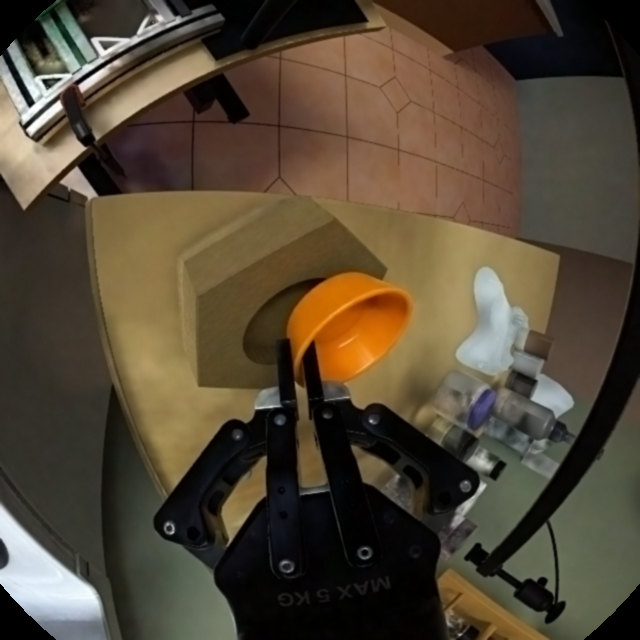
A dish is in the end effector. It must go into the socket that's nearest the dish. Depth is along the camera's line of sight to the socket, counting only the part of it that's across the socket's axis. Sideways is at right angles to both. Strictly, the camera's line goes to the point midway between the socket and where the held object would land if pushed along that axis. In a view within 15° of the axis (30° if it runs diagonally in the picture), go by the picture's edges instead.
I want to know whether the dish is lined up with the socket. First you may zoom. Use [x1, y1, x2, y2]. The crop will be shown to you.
[160, 160, 450, 450]
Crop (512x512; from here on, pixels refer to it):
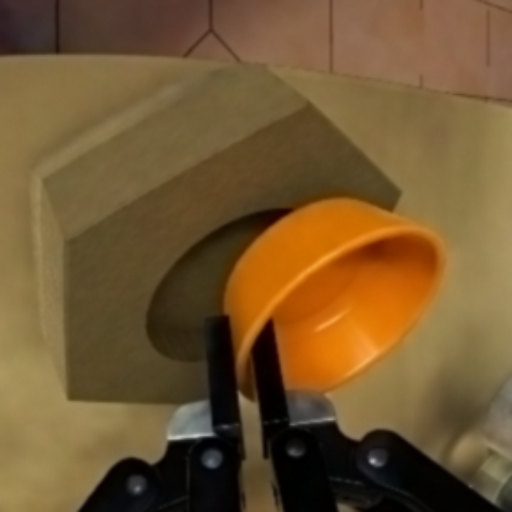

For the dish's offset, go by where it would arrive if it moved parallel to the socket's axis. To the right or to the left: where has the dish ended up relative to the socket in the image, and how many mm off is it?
To the right, 22 mm

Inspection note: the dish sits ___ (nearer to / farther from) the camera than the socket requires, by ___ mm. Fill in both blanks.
Nearer to, 4 mm

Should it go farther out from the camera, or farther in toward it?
Farther out from the camera, 4 mm.

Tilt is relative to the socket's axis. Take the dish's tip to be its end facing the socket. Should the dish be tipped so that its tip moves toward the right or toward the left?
Its tip should move toward the left.

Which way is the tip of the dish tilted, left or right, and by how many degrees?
Right, 2 degrees

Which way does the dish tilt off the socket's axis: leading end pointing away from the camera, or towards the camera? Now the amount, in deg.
3° away

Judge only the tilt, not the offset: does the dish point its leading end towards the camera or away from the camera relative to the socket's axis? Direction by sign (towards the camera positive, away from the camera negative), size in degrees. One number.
-3

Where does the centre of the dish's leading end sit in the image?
(303, 269)

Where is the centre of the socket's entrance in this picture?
(242, 293)

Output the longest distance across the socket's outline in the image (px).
207

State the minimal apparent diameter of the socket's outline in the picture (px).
115

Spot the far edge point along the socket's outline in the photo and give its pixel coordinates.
(275, 328)

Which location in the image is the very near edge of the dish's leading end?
(272, 219)

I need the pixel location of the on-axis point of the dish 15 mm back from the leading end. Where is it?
(328, 300)

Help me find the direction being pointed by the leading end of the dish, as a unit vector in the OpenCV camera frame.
[-0.49, -0.67, 0.56]

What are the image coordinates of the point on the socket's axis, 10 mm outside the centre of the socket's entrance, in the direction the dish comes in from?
(256, 312)

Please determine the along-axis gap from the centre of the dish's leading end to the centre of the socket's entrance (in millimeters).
11

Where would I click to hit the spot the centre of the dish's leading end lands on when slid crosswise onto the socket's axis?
(257, 314)

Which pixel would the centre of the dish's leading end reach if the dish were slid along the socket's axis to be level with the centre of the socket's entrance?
(286, 249)

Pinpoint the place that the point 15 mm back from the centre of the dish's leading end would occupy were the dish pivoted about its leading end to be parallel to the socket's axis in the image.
(330, 300)
